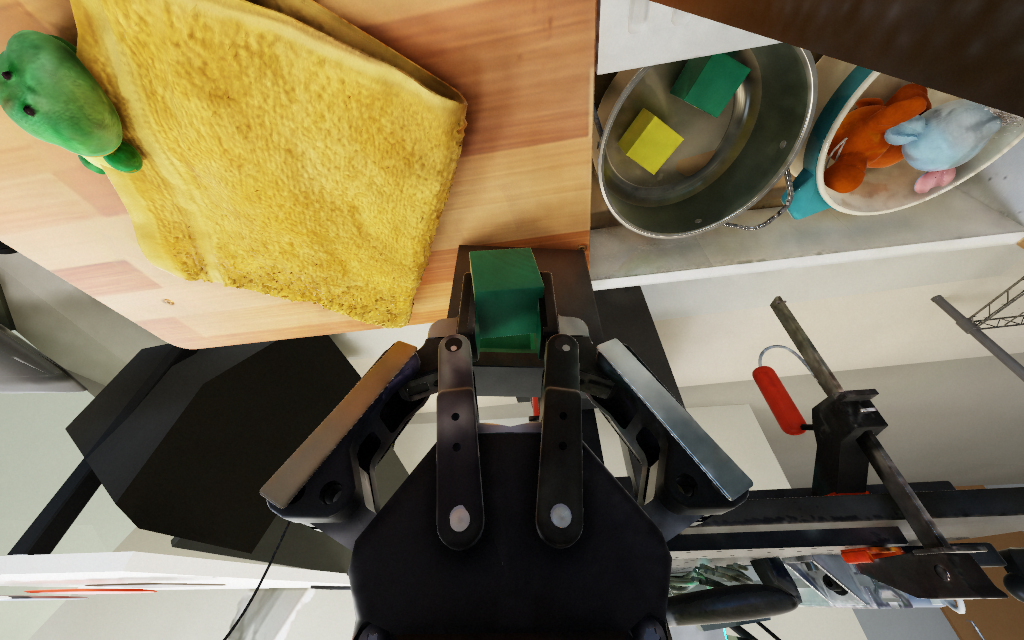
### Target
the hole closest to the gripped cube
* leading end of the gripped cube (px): (503, 314)
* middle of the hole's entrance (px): (505, 325)
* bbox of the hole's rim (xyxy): [475, 304, 534, 349]
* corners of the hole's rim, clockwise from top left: (479, 304), (532, 306), (534, 349), (475, 347)
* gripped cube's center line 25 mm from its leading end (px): (504, 275)
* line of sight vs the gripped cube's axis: 45°
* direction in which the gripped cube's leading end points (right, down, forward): [-0.04, 0.69, 0.72]
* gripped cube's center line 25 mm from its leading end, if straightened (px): (505, 277)
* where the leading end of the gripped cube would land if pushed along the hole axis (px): (502, 338)
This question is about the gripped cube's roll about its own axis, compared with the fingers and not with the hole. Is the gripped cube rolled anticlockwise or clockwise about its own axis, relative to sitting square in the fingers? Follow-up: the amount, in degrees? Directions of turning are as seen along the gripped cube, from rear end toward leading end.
anticlockwise, 8°
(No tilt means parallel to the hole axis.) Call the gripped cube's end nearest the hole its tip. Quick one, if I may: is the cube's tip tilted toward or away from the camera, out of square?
Toward
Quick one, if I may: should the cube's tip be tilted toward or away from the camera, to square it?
Away
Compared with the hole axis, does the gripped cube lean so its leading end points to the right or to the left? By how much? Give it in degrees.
right, 1°
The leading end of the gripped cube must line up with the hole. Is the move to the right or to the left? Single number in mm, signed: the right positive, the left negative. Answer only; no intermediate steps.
1.4
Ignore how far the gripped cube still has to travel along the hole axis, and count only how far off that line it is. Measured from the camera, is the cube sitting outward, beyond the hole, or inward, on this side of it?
Inward
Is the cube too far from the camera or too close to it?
Too close to the camera, by 8.9 mm.
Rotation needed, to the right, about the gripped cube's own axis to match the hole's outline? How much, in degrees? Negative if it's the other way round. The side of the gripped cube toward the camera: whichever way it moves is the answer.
-9
